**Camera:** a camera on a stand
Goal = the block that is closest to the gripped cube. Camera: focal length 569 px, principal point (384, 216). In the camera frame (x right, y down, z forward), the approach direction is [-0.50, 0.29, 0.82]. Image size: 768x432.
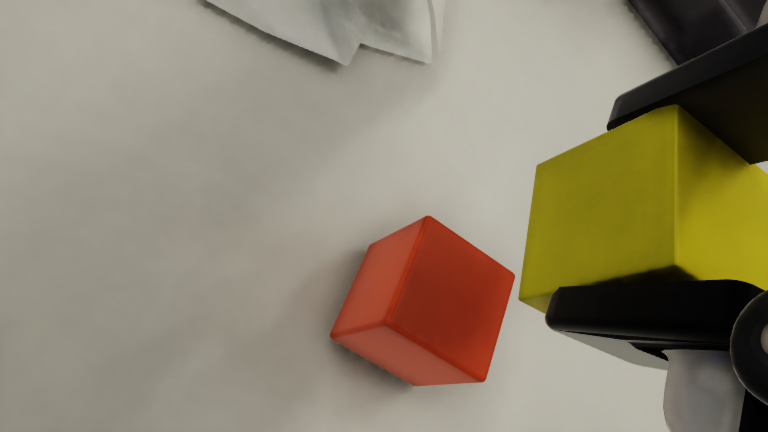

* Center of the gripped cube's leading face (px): (581, 260)
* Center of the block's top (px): (457, 296)
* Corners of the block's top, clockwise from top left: (428, 211), (518, 273), (488, 384), (385, 322)
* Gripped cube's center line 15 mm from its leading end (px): (649, 241)
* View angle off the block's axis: 39°
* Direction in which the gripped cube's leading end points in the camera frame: [-0.53, 0.28, 0.80]
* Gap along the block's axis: 30.4 mm
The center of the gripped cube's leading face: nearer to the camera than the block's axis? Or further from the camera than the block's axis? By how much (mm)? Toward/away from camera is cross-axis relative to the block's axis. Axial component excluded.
8.1 mm further
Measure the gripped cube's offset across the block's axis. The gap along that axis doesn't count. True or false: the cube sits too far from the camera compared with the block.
True
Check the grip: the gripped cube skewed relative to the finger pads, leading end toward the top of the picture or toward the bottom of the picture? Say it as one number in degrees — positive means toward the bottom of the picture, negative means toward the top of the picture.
14
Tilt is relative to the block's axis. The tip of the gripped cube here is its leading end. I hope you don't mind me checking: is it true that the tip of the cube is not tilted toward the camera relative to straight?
No
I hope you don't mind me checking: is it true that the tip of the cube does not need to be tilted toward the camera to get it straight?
Yes
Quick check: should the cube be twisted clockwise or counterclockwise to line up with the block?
clockwise
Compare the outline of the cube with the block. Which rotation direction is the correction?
Clockwise
